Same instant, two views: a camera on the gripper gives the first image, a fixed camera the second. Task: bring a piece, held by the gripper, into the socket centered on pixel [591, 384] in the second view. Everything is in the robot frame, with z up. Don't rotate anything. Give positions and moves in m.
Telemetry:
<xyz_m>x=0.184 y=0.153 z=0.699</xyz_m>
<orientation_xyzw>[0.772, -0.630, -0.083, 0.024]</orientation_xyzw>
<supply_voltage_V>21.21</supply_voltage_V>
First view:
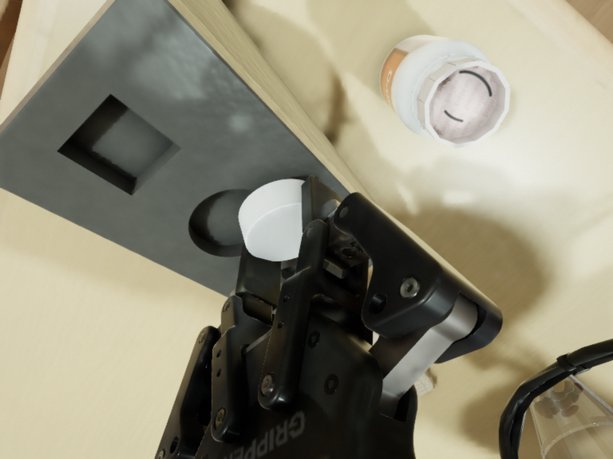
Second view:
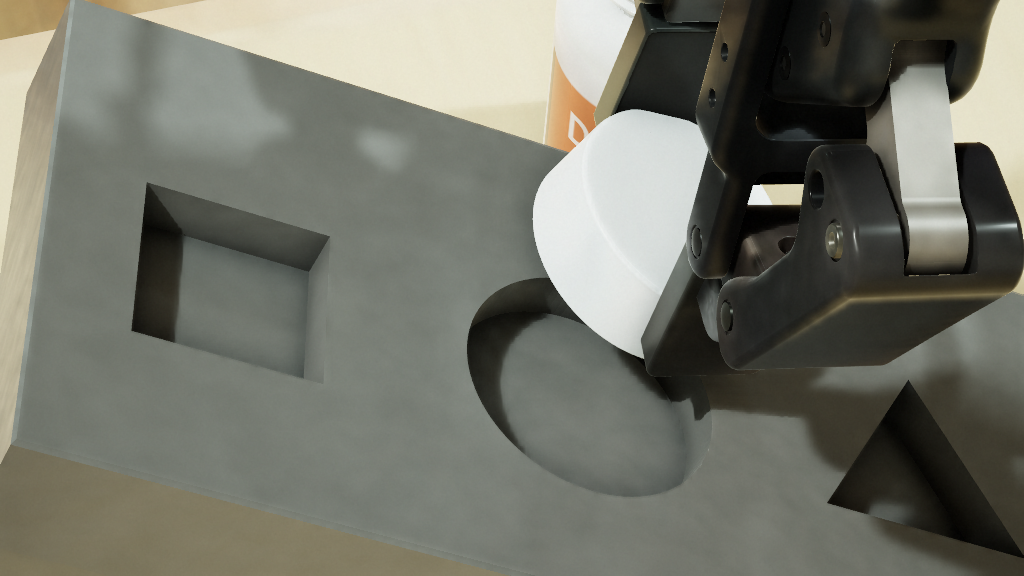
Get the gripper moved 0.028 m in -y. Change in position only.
x=0.000 y=-0.028 z=0.000
